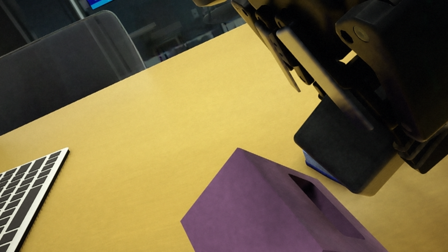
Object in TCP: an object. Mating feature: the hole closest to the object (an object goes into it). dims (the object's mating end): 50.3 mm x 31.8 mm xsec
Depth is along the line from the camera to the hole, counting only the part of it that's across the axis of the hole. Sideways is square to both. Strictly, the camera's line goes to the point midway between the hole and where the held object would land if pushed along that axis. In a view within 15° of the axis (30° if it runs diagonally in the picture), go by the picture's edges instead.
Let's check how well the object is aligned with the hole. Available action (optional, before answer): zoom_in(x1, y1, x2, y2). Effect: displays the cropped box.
zoom_in(220, 52, 420, 252)
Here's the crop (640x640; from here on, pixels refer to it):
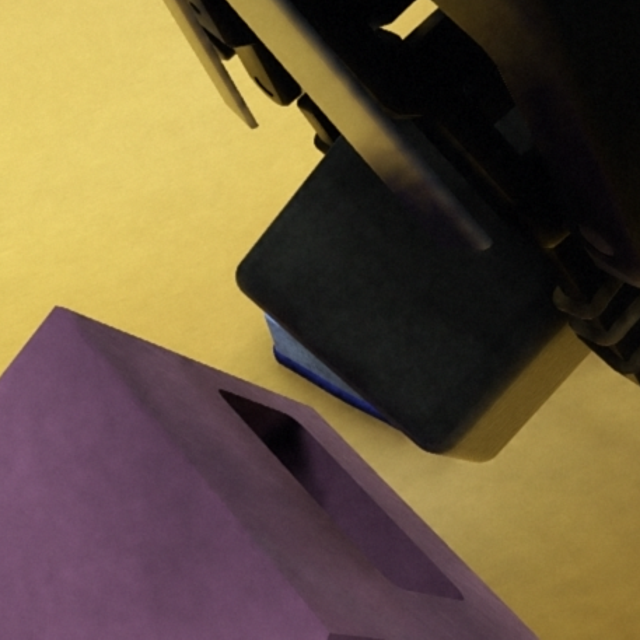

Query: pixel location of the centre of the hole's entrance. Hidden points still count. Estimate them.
[337, 490]

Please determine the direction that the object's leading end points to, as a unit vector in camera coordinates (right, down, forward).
[-0.57, 0.79, 0.23]

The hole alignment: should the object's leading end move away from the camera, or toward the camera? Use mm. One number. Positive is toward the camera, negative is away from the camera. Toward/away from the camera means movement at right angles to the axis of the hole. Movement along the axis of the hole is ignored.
-9.2

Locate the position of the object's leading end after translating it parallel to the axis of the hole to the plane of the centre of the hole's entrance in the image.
[278, 453]

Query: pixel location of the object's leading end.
[349, 373]

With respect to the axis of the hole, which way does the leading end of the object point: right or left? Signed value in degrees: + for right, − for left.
1

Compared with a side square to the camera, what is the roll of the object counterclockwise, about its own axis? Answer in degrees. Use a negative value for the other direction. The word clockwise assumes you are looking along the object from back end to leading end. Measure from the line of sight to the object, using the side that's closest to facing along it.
-20

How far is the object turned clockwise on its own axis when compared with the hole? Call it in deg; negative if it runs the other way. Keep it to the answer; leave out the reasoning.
-8

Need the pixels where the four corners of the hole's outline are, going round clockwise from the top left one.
[210, 384], [294, 416], [471, 602], [393, 587]

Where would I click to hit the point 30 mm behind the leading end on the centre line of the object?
[458, 244]

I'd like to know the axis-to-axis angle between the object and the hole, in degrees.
1°
